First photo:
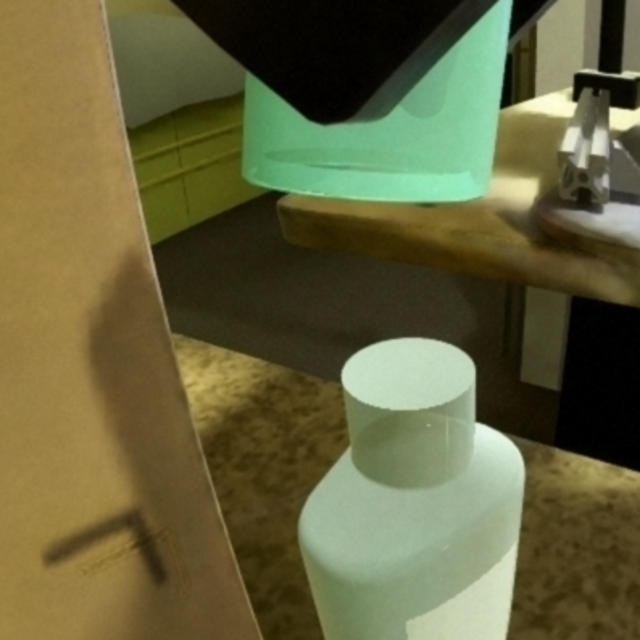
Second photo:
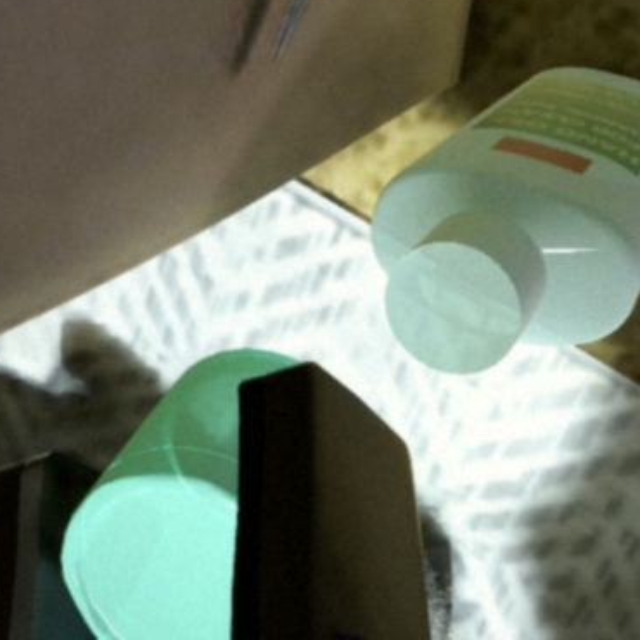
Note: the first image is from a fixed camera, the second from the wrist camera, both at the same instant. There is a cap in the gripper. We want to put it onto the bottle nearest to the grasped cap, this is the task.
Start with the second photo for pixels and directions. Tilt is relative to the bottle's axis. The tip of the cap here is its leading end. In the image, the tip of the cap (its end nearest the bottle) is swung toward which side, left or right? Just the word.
left
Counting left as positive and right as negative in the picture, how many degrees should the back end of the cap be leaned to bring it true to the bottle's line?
10°
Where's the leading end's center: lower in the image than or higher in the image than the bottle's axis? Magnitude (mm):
6.1 mm lower
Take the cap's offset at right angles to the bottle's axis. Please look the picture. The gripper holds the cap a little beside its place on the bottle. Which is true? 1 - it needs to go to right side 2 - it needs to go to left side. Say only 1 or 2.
1
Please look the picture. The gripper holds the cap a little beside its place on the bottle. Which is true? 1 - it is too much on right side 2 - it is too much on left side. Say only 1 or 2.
2
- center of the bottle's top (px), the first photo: (408, 370)
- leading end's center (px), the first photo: (365, 181)
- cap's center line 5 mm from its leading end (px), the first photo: (369, 127)
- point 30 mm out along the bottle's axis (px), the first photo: (399, 140)
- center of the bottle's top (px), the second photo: (451, 309)
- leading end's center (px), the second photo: (260, 441)
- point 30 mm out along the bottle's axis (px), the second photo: (362, 415)
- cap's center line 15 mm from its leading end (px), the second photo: (217, 519)
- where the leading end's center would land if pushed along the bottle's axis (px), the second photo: (360, 339)
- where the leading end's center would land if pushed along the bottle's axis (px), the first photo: (382, 433)
